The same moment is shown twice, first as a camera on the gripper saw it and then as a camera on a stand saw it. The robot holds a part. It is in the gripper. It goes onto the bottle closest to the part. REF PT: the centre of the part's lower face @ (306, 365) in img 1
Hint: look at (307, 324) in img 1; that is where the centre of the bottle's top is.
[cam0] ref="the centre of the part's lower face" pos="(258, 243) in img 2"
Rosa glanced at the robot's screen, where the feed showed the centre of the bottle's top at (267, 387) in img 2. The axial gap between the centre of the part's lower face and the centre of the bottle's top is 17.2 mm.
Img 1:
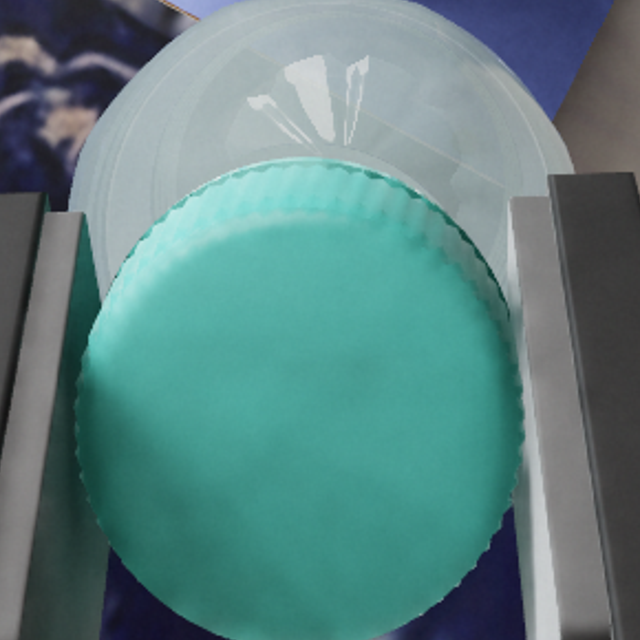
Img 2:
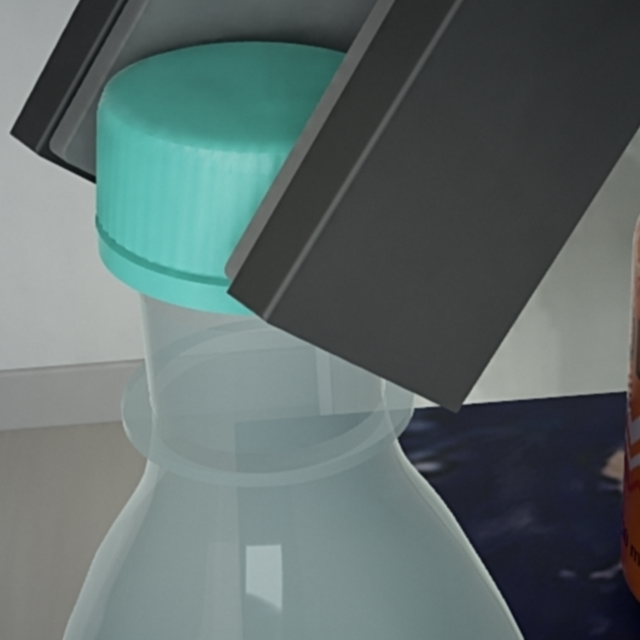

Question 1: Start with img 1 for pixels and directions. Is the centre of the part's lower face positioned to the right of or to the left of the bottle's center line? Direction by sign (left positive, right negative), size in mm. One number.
-0.6
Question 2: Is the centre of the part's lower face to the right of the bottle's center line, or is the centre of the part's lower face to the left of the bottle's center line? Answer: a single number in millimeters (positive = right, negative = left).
0.6
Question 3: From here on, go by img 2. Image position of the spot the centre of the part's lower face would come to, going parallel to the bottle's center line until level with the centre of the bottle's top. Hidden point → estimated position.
(270, 383)
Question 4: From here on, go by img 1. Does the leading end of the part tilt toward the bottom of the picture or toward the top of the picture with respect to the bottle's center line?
Up
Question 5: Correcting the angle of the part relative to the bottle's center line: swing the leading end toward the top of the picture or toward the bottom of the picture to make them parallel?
Down
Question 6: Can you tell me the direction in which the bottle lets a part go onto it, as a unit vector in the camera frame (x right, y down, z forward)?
[0.02, 0.11, 0.99]
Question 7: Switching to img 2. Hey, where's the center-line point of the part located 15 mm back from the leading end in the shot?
(260, 106)
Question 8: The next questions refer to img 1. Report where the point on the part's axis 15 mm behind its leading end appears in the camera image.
(299, 423)
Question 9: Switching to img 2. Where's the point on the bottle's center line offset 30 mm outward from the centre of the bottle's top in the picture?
(246, 133)
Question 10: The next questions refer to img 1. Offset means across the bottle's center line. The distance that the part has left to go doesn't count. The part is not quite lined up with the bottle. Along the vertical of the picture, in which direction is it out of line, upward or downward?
Downward
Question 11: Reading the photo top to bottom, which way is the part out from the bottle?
Toward the bottom
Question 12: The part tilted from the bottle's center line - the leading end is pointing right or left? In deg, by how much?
0°
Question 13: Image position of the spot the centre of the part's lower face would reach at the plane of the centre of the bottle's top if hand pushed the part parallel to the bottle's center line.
(313, 331)
